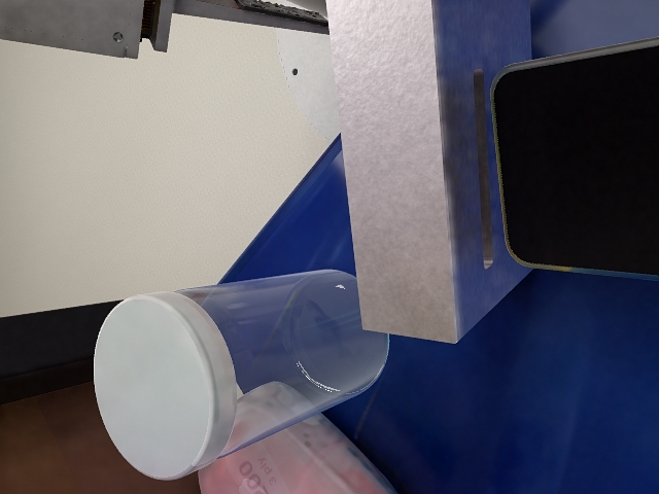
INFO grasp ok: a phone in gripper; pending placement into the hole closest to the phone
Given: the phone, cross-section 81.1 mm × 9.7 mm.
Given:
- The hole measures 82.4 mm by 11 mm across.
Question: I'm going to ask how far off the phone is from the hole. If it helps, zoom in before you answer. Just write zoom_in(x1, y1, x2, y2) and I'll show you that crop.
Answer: zoom_in(309, 10, 659, 360)
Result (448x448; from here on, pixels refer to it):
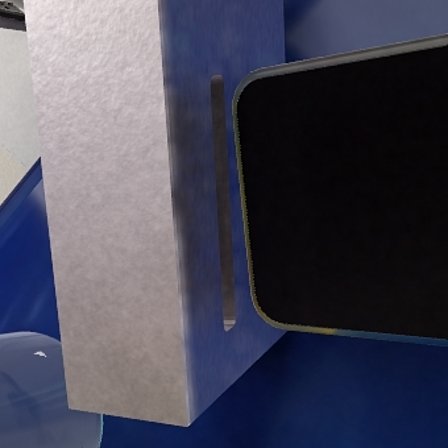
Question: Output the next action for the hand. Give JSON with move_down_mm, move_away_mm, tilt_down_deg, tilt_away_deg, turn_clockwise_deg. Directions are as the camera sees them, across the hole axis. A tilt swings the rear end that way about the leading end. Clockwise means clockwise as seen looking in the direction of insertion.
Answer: {"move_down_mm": 1.1, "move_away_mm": -2.0, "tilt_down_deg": 1, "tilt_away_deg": 14, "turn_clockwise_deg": 1}
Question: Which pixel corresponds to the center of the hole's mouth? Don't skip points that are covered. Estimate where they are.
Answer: [223, 207]
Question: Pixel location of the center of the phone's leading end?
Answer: [247, 203]
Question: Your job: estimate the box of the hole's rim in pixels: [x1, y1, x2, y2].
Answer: [211, 75, 235, 330]
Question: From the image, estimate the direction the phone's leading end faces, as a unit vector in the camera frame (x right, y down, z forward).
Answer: [-0.64, -0.07, 0.76]
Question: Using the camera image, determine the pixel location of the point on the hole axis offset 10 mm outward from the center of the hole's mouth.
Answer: [254, 206]
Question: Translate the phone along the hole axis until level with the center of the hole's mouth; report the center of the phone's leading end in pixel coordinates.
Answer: [226, 203]
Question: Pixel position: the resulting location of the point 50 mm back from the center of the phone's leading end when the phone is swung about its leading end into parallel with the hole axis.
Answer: [420, 199]
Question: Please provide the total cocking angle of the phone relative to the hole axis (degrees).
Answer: 14.3°
